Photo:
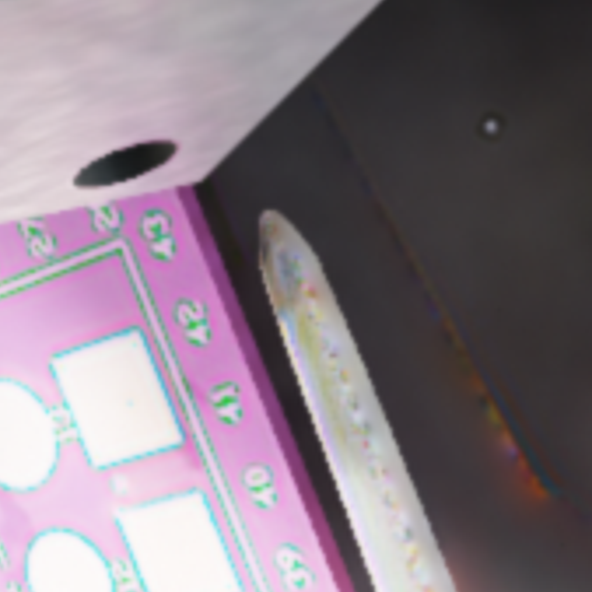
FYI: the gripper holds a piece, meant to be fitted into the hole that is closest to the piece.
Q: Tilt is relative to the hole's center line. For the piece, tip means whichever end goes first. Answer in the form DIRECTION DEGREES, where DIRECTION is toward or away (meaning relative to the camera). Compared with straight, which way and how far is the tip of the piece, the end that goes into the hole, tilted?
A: away 11
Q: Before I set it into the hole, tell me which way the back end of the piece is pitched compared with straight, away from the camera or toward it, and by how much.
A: Toward the camera by 11°
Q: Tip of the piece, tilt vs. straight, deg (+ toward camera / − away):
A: -11°
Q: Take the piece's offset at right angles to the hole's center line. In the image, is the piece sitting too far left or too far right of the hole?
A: Right
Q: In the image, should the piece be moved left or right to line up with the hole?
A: Left
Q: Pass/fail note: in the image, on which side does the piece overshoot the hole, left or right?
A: Right
